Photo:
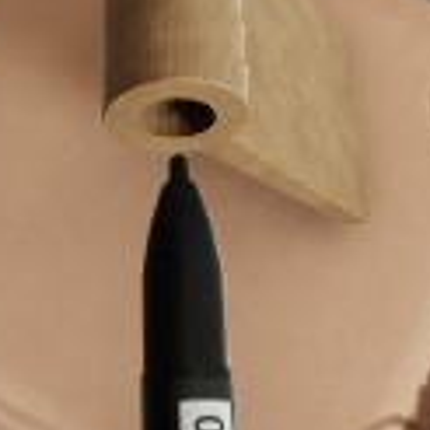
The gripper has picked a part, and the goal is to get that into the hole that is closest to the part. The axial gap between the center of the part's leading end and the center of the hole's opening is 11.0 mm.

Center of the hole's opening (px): [176, 118]
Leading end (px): [178, 151]
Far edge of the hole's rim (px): [177, 138]
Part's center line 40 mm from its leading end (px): [186, 388]
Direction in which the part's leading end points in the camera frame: [-0.06, -0.88, 0.48]
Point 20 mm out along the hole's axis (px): [180, 217]
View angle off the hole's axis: 60°
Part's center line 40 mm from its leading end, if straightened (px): [187, 379]
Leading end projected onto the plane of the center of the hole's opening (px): [176, 97]

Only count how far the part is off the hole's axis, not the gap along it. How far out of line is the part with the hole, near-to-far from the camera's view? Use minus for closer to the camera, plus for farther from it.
-7.8 mm

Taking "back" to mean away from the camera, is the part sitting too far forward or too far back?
too far forward

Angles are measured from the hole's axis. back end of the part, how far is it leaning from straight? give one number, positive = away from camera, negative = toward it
+8°

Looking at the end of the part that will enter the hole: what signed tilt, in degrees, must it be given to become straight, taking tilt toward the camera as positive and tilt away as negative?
-8°

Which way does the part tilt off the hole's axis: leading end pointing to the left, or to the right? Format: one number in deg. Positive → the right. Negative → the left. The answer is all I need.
0
